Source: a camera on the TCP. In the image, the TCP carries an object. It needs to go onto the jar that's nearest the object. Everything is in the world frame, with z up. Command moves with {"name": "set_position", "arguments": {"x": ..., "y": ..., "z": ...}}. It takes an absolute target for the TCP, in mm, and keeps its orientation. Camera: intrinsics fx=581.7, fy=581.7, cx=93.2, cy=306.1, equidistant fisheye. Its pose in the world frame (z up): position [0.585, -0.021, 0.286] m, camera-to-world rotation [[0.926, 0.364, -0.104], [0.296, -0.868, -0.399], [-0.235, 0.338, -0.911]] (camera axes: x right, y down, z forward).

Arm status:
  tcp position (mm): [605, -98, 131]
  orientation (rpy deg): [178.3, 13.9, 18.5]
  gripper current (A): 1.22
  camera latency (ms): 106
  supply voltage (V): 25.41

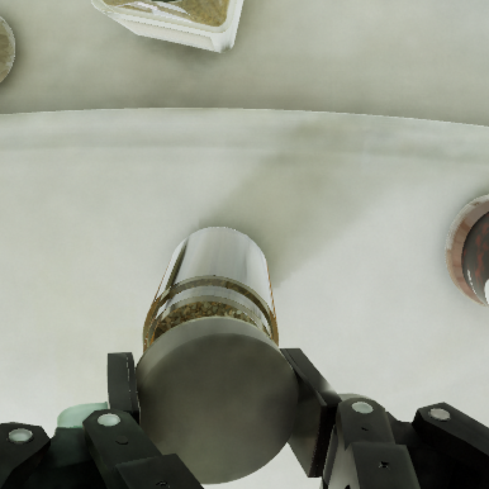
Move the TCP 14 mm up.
{"name": "set_position", "arguments": {"x": 605, "y": -98, "z": 145}}

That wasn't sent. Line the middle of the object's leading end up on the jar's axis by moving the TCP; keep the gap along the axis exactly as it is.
{"name": "set_position", "arguments": {"x": 602, "y": -95, "z": 131}}

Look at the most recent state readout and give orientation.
[178.3, 13.9, 18.5]
